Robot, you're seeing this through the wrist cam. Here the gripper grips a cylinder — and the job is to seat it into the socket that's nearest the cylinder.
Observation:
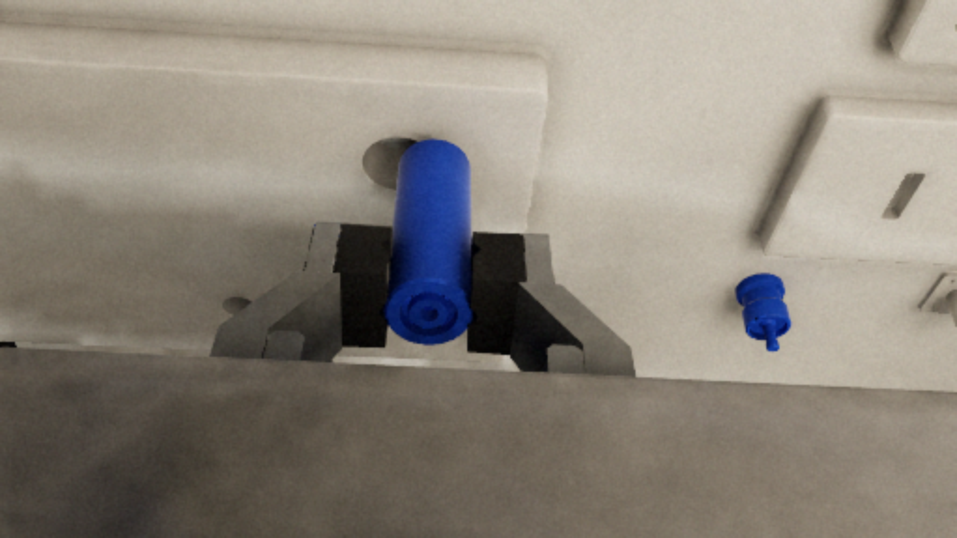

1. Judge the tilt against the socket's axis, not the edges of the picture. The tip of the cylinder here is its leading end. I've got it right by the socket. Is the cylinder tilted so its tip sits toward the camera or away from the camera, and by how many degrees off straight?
Tip away from the camera, 13°

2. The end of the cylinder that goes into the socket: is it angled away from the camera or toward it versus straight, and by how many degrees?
Away from the camera, 13°

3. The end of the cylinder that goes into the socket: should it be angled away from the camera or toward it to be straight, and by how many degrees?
Toward the camera, 13°

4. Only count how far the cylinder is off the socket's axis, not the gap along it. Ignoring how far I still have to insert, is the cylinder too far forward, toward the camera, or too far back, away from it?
It's too far forward.

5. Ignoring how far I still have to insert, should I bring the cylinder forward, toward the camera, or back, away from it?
I should bring it back.

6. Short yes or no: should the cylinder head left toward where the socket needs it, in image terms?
Yes

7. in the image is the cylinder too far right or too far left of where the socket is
too far right

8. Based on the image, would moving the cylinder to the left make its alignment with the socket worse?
No
